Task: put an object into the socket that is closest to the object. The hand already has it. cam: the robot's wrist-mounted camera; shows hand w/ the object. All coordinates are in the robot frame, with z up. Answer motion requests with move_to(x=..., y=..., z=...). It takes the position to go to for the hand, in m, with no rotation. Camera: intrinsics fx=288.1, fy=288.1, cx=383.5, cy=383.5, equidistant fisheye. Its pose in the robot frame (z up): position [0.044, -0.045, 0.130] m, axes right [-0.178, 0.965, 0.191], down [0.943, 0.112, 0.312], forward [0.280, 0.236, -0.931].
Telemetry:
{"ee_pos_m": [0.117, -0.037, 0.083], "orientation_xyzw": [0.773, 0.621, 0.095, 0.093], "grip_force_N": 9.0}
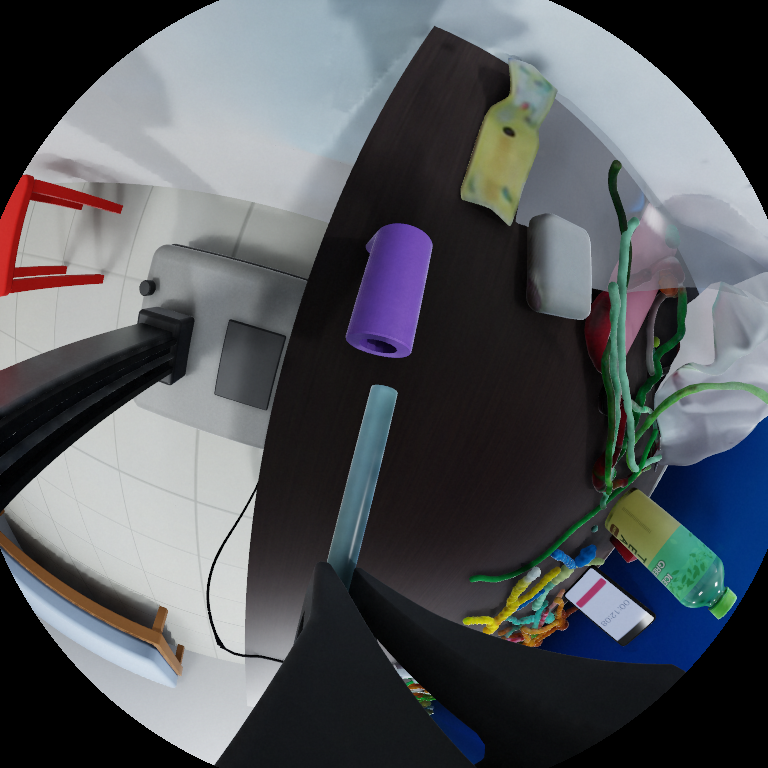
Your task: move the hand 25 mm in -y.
move_to(x=0.117, y=-0.062, z=0.083)
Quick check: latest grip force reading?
9.0 N
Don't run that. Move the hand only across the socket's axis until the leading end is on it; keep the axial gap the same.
move_to(x=0.118, y=-0.041, z=0.080)
